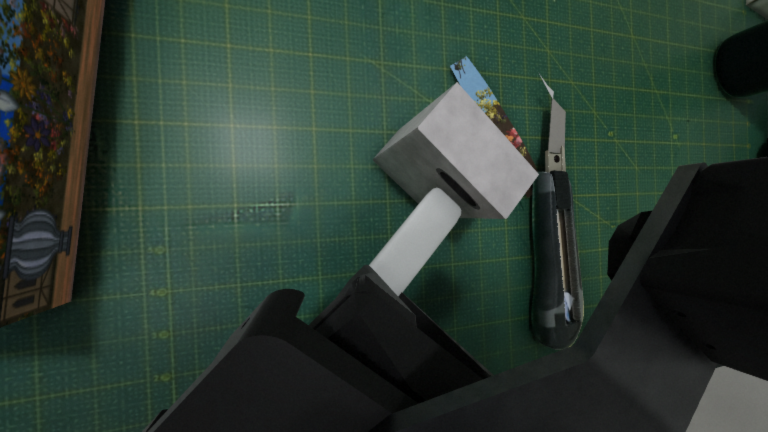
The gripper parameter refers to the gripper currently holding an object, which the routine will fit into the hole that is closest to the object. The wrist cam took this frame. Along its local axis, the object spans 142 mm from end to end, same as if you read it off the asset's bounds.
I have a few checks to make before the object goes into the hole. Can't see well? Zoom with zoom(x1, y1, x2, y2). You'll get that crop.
zoom(380, 160, 530, 310)
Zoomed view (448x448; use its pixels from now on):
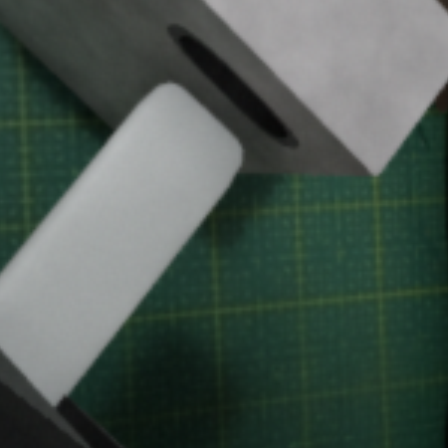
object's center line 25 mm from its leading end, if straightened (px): (128, 216)

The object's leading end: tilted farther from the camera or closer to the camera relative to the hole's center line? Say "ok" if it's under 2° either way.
closer

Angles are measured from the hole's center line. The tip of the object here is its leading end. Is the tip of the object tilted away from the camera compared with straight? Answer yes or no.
no
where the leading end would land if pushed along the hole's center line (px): (220, 99)
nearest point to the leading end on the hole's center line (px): (222, 102)
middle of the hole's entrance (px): (233, 87)

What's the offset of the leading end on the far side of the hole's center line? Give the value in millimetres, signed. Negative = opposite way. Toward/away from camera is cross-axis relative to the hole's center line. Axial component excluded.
+7.6
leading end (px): (209, 113)
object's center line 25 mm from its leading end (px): (126, 217)
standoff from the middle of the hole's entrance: 3.5 mm
